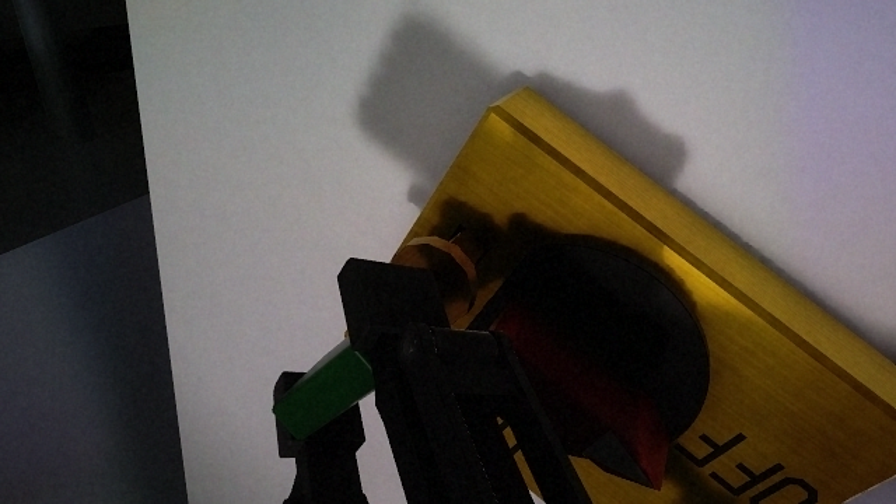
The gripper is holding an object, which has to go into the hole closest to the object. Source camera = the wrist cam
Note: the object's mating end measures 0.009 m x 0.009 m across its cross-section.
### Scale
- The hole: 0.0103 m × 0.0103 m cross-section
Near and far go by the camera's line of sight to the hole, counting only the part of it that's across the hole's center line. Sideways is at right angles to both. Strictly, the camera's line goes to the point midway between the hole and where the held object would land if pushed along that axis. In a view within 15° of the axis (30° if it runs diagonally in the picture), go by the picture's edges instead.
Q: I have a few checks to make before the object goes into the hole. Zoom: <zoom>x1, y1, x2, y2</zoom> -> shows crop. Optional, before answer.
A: <zoom>400, 160, 540, 300</zoom>
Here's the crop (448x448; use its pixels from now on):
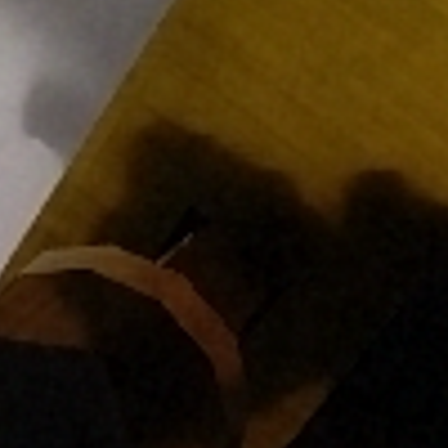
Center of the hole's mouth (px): (209, 286)
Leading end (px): (218, 271)
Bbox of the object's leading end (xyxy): [162, 215, 274, 324]
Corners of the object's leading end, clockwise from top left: (162, 261), (217, 215), (274, 280), (218, 324)
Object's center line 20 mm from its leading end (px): (127, 366)
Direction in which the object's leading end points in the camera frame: [0.41, -0.41, 0.81]
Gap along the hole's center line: 1.8 mm
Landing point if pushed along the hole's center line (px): (225, 263)
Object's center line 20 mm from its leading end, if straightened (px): (128, 365)
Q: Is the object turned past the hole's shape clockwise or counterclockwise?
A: clockwise
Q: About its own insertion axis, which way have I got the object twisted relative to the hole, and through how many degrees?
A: Clockwise, through 13 degrees.
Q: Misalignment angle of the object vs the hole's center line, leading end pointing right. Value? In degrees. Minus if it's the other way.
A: 0
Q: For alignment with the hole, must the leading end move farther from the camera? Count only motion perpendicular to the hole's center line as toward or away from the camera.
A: Yes
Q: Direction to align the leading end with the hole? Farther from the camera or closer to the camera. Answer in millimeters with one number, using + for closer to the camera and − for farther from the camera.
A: -3.2
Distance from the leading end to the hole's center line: 3.2 mm
